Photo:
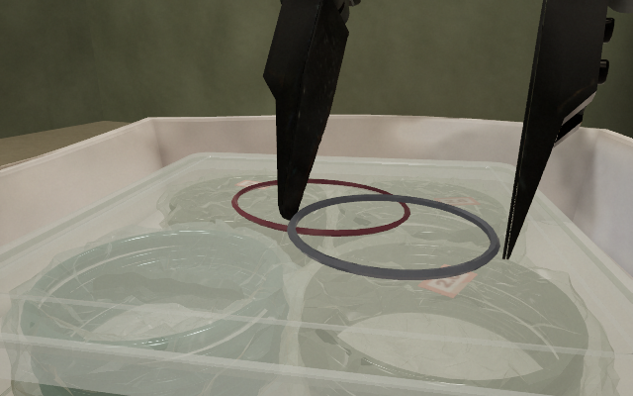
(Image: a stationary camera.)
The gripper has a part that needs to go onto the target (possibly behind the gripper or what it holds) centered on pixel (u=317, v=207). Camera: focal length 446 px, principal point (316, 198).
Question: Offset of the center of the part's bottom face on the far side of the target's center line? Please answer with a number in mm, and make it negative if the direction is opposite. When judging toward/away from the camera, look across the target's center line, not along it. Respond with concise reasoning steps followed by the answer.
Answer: Leading end at (389, 232), target at (317, 207)
Gap along the axis ≈ 3.4 mm
Pushed straight on, it lands at (389, 245)
Its miss has a component of 35.2 px nearer to the camera
Scale that way ≈ 1.34 px/mm
Offset = 35.2 / 1.34 = 26.3 mm
Answer: -26.3

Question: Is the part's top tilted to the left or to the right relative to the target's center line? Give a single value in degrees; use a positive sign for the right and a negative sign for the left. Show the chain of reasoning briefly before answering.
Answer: Leading end at (389, 232)
10 mm back along its center line: (392, 193)
If it were straight, that would be at (391, 193)
The difference has a component of 0.6 px to the right
At about 4.27 px/mm, that's 0.6 / 4.27 = 0.1 mm
Its top leans asin(0.1 / 10) = 1° that way, so its leading end points to the left
Answer: 1

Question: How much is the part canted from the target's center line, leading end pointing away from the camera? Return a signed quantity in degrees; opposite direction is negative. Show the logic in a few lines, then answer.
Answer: If it were straight, the part would be seen about 68° from end-on
It's seen about 68° from end-on
Its top leans 68 - 68 = 0°
Answer: 0

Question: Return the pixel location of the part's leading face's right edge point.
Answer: (493, 236)

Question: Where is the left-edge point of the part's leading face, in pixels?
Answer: (289, 228)

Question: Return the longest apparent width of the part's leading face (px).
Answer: 211 px

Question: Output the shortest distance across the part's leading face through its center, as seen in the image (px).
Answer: 79 px

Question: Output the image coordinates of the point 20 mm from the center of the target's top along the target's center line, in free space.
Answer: (317, 142)

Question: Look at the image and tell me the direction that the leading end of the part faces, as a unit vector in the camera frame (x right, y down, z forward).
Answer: [-0.01, 0.95, 0.31]

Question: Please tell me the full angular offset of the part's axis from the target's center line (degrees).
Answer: 1 degree
